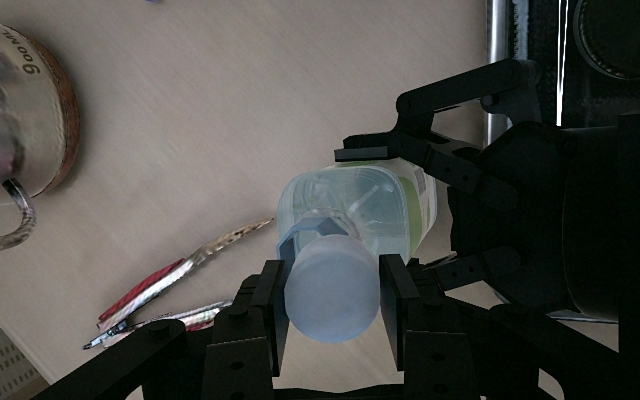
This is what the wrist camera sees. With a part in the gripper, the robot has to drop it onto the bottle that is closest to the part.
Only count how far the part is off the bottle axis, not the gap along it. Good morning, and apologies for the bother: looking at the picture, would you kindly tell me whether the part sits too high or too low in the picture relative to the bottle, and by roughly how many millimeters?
Too low, by 2.5 mm
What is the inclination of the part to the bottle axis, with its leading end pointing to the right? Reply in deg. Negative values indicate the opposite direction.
-16
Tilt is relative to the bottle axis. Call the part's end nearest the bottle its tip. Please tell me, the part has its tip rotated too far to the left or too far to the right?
Too far to the left.
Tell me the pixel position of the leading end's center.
(335, 276)
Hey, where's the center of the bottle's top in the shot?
(307, 258)
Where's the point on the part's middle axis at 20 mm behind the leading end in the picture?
(337, 299)
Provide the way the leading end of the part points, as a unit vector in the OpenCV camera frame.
[0.01, -0.21, 0.98]
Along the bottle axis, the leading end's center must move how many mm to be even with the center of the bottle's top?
8.6 mm
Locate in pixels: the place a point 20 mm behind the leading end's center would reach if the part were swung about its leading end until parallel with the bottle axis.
(319, 298)
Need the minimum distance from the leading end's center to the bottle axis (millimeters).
13.8 mm
